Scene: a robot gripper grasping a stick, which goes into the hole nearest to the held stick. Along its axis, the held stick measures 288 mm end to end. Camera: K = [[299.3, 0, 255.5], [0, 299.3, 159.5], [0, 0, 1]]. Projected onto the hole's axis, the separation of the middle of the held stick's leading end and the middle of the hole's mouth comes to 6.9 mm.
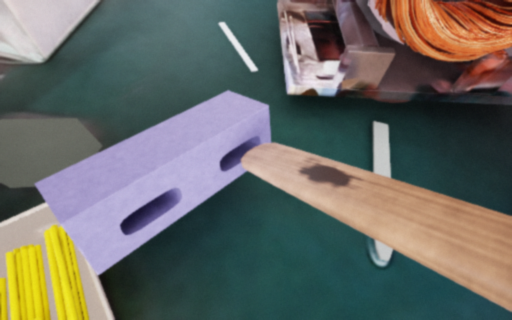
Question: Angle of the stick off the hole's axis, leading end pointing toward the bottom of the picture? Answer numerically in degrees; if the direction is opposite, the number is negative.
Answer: 3
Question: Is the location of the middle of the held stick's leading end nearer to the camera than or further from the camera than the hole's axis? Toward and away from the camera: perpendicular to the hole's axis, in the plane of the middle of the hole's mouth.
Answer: Nearer
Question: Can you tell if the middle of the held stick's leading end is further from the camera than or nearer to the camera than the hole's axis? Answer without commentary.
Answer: Nearer
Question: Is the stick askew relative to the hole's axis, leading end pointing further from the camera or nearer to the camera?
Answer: Further
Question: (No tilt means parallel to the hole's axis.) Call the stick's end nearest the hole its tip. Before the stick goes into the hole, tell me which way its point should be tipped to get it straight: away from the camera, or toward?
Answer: Toward
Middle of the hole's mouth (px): (241, 153)
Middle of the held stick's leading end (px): (250, 151)
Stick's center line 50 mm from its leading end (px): (345, 190)
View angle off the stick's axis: 48°
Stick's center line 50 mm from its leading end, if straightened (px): (345, 200)
